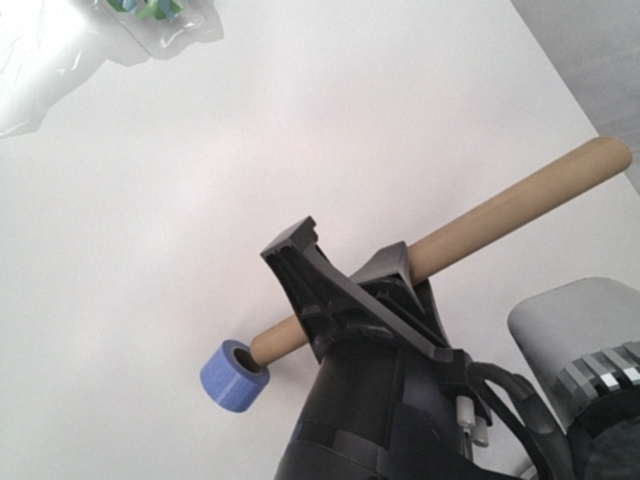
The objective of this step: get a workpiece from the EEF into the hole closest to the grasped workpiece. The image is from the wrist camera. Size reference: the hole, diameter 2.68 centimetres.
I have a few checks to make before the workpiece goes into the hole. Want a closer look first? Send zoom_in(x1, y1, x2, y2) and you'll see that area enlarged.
zoom_in(200, 290, 300, 390)
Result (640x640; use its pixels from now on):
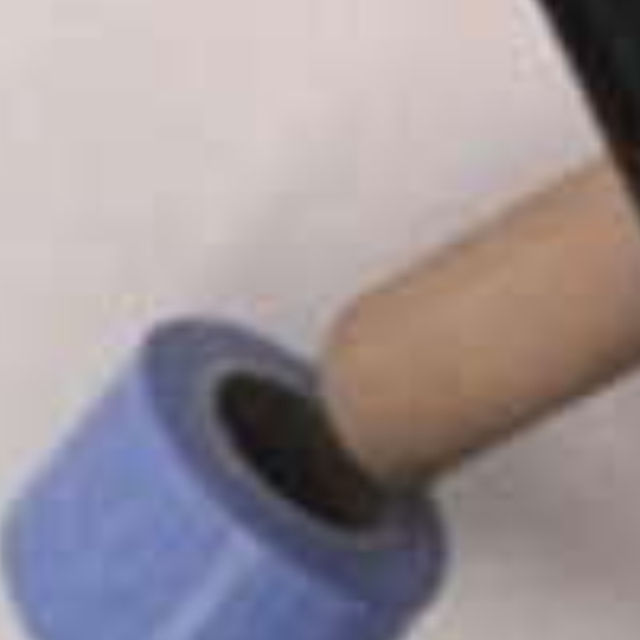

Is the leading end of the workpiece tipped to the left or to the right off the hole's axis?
Left

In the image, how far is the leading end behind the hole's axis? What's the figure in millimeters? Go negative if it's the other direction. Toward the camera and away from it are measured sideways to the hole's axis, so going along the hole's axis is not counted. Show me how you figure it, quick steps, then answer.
Leading end at [380, 395], hole at [302, 450]
Gap along the axis ≈ 5.3 mm
Pushed straight in, it lands at [353, 428]
Its miss has a component of 50.4 px away from the viewer
Scale that way ≈ 3.21 px/mm
Offset = 50.4 / 3.21 = 15.7 mm
So: 15.7

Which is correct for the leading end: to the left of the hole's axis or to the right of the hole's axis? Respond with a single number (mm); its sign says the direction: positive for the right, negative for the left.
3.4

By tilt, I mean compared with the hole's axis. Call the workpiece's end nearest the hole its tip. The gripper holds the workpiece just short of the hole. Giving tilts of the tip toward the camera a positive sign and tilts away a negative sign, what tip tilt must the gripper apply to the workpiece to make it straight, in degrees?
+20°

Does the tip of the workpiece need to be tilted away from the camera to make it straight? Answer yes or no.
no
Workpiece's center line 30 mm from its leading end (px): [555, 296]
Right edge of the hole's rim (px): [384, 523]
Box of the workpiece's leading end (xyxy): [312, 303, 442, 492]
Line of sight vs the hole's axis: 68°
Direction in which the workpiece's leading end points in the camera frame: [-0.82, 0.53, 0.22]
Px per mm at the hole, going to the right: 8.1
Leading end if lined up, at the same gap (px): [330, 414]
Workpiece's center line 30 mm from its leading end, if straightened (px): [525, 214]
